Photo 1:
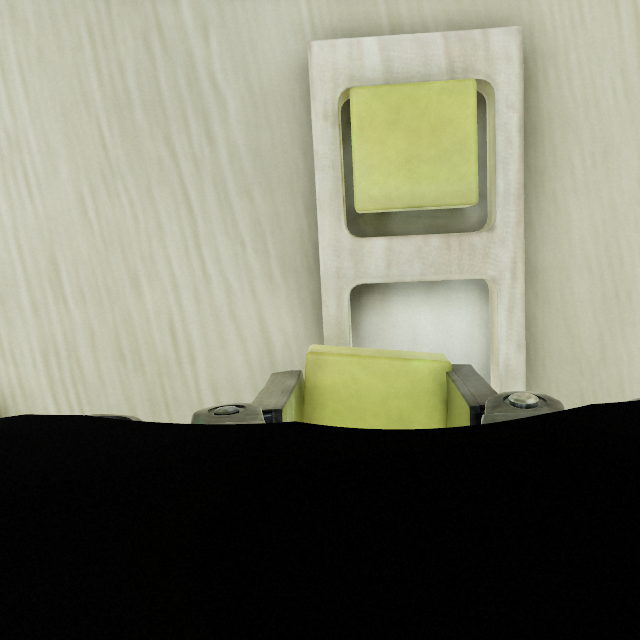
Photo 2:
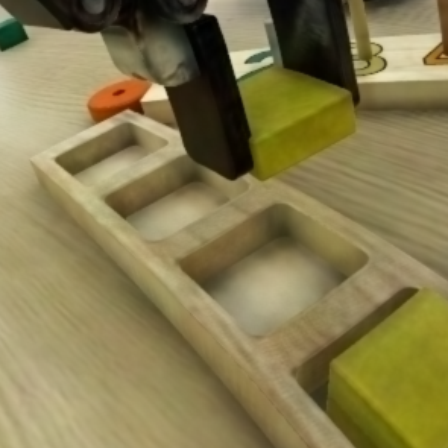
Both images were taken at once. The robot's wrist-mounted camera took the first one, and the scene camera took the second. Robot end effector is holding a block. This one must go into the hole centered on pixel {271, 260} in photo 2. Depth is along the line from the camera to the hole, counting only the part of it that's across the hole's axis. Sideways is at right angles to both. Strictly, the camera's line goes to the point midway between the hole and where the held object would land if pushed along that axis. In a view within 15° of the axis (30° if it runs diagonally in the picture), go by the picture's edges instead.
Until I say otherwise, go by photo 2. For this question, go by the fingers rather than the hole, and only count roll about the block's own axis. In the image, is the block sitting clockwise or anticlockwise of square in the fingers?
clockwise
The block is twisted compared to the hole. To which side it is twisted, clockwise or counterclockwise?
Clockwise
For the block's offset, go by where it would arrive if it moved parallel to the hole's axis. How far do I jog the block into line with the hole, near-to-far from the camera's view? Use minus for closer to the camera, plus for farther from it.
-16 mm
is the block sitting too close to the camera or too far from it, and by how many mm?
too far from the camera, 16 mm
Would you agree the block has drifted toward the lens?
No
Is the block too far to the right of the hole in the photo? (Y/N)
Y
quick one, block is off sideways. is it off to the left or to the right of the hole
to the right
